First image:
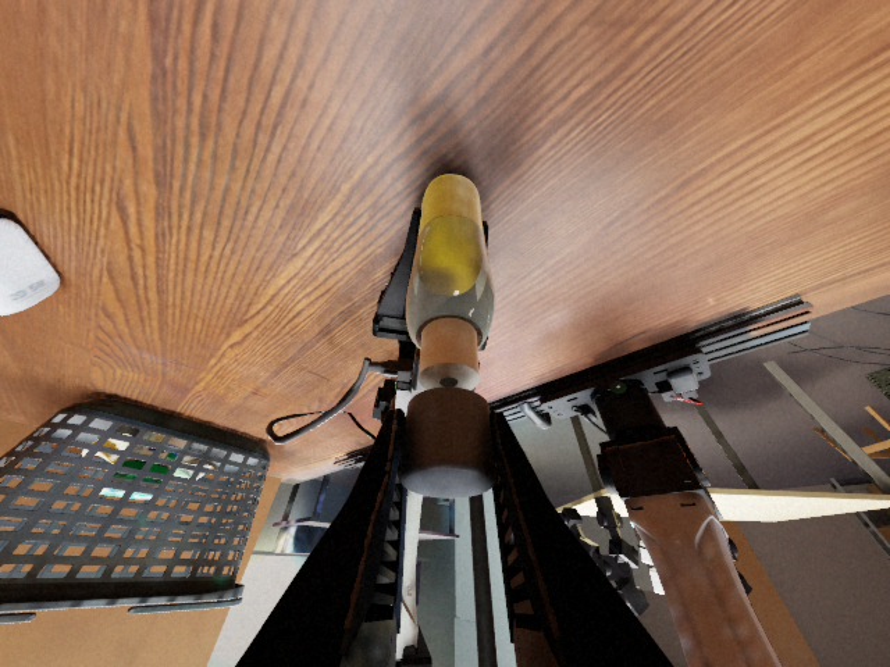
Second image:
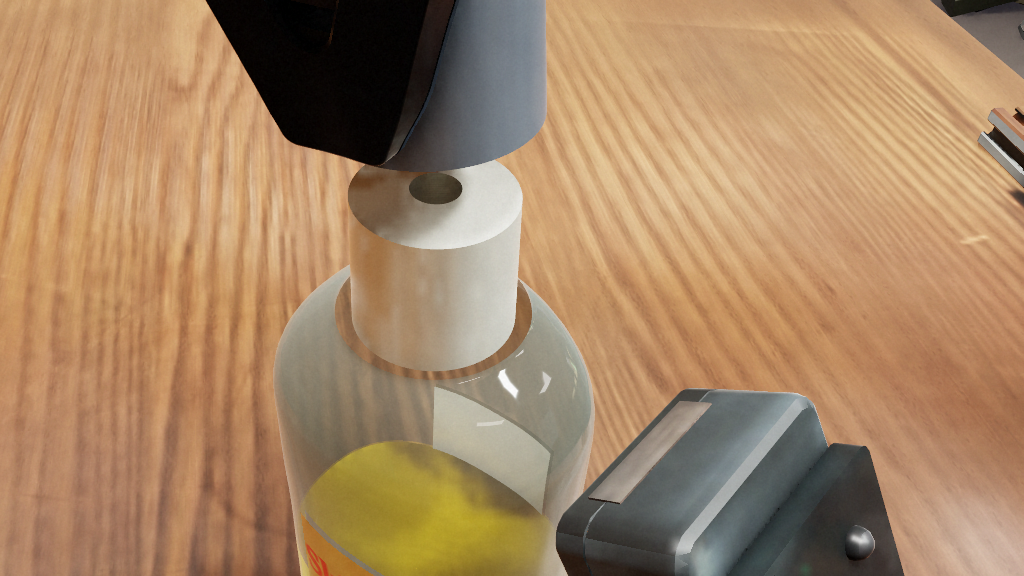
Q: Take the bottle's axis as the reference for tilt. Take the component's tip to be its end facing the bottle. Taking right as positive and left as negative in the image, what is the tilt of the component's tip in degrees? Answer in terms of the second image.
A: 4°
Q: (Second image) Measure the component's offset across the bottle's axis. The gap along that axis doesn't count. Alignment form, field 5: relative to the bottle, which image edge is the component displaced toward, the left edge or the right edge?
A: Left edge
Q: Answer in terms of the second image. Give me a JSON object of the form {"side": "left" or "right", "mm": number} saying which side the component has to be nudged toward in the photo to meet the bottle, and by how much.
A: {"side": "right", "mm": 0.6}
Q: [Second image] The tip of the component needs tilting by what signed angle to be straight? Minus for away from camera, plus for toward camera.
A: -3°
